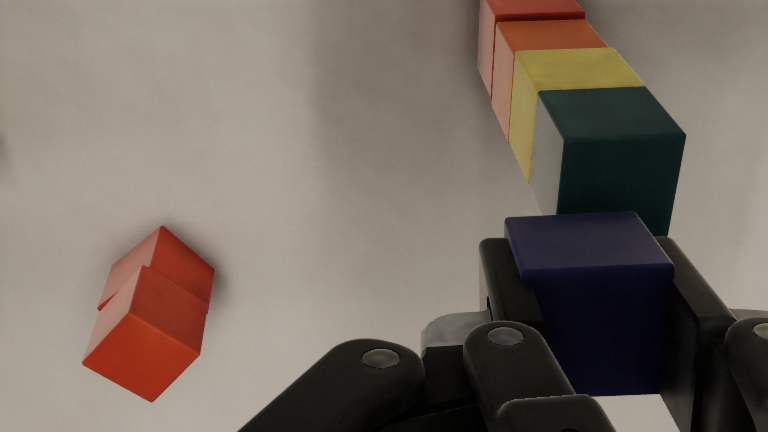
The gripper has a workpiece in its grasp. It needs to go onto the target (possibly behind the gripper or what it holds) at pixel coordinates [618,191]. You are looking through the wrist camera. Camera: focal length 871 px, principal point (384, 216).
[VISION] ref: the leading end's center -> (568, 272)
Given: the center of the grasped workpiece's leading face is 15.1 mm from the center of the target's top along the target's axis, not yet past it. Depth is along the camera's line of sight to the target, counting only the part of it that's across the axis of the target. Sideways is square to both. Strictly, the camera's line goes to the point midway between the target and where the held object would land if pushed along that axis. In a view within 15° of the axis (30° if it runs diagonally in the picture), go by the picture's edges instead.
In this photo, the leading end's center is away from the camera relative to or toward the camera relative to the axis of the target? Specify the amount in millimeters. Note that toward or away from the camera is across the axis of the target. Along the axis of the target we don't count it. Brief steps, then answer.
Leading end at (568, 272), target at (618, 191)
Gap along the axis ≈ 15.1 mm
Pushed straight on, it lands at (550, 231)
Its miss has a component of 5.4 px away from the camera
Scale that way ≈ 3.88 px/mm
Offset = 5.4 / 3.88 = 1.4 mm
Answer: Away, 1.4 mm
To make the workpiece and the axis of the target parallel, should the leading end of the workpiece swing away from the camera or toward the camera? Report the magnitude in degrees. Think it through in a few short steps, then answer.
Leading end at (568, 272)
20 mm back along its center line: (589, 320)
If it were straight, that would be at (596, 336)
The difference has a component of 16.2 px toward the camera
At about 4.27 px/mm, that's 16.2 / 4.27 = 3.8 mm
Its back end leans asin(3.8 / 20) = 11° that way, so its leading end points away from the camera
Answer: Toward, 11 degrees
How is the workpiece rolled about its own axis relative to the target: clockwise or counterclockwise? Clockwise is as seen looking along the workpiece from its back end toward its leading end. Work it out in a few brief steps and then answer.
Across its leading end, its midline runs from (503, 275) to (632, 269)
Matched to the target, that would run from (503, 273) to (632, 271)
So it's rolled about 2° counterclockwise
Answer: Counterclockwise
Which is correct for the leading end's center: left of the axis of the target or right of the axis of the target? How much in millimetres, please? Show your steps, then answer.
Leading end at (568, 272), target at (618, 191)
Gap along the axis ≈ 15.1 mm
Pushed straight on, it lands at (550, 231)
Its miss has a component of 79.4 px left
Scale that way ≈ 4.83 px/mm
Offset = 79.4 / 4.83 = 16.4 mm
Answer: Left, 16.4 mm
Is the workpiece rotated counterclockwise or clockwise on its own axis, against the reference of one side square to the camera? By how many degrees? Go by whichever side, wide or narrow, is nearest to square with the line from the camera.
Clockwise, 23 degrees
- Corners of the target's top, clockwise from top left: (564, 138), (689, 133), (668, 240), (552, 246)
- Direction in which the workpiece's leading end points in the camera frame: [0.01, -0.36, 0.93]
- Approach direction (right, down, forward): [-0.07, -0.52, 0.85]
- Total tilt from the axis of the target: 11 degrees
